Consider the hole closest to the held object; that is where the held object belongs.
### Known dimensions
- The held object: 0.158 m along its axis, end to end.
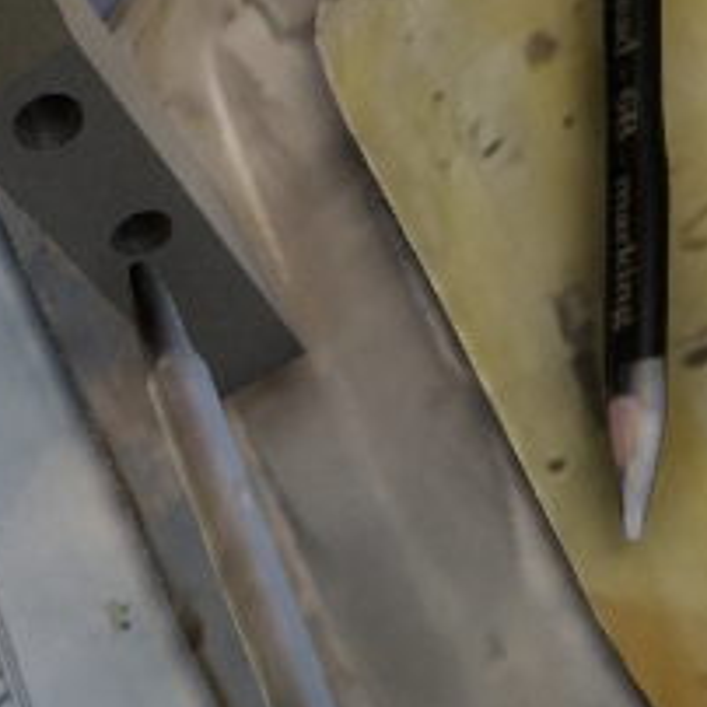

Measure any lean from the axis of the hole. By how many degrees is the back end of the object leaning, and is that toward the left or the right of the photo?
3°, toward the left.

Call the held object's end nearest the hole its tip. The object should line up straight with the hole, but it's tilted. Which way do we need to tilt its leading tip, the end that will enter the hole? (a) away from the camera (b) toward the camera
a

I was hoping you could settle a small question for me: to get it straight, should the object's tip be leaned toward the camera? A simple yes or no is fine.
No

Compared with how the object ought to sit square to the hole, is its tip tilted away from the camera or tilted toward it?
Toward it

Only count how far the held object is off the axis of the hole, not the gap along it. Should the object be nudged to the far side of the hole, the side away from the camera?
No

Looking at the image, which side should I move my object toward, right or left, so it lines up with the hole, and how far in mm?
Right, 3 mm

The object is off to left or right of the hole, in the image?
Left

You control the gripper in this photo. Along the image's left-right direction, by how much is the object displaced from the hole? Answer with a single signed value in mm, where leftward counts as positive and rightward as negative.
+3 mm
